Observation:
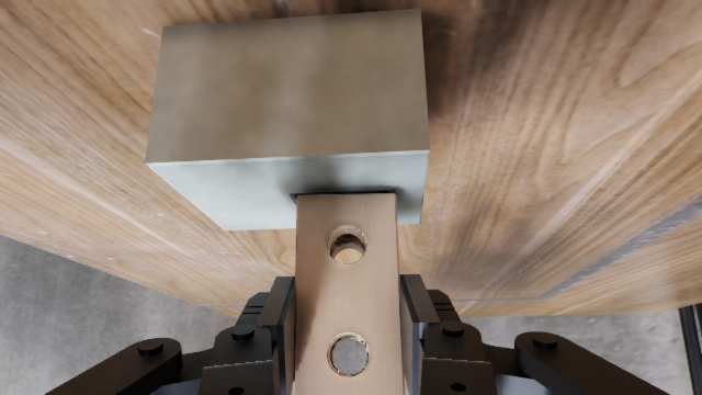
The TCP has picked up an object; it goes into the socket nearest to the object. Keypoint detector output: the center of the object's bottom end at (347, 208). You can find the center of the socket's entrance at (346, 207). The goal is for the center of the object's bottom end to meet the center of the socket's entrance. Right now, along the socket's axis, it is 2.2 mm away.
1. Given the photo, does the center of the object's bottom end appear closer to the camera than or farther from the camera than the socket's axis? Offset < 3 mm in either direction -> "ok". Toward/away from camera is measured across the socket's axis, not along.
closer

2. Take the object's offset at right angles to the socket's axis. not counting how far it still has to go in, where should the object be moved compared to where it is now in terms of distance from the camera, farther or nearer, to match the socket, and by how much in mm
farther, 6 mm

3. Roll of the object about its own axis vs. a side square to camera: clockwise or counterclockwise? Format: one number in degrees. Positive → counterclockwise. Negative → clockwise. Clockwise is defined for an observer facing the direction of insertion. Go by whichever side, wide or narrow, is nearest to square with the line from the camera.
1.4

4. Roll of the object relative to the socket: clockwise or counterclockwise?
clockwise

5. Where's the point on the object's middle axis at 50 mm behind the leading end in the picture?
(349, 370)

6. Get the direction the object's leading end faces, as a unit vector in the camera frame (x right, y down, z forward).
[-0.01, -0.95, 0.32]

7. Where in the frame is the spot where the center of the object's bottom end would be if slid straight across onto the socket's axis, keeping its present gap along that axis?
(346, 214)

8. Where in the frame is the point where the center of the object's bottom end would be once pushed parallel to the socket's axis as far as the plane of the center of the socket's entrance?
(347, 201)
